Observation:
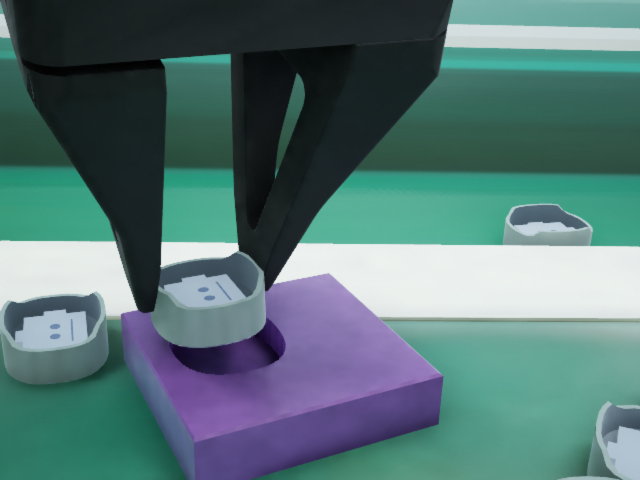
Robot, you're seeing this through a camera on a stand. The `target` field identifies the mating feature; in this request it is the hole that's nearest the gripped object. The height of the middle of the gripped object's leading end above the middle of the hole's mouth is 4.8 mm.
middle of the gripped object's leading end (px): (208, 319)
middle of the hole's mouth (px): (225, 338)
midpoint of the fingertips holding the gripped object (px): (198, 285)
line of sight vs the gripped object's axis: 64 deg
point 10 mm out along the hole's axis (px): (225, 301)
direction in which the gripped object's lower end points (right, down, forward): [0.01, 0.93, 0.36]
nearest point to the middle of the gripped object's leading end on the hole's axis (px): (225, 320)
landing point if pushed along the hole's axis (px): (208, 336)
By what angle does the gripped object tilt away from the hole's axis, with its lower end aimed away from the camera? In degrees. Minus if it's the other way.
-3
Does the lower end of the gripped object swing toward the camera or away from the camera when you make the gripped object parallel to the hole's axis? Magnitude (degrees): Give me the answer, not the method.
away, 3 deg
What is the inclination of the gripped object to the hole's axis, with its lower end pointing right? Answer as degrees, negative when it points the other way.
2
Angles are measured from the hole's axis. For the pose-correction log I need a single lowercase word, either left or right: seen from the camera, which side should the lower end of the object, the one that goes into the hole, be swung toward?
left
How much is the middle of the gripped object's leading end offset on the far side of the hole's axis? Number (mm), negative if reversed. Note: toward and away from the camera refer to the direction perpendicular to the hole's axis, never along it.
1
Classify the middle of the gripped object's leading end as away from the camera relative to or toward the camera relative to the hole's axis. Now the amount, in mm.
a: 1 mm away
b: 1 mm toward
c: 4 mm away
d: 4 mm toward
a
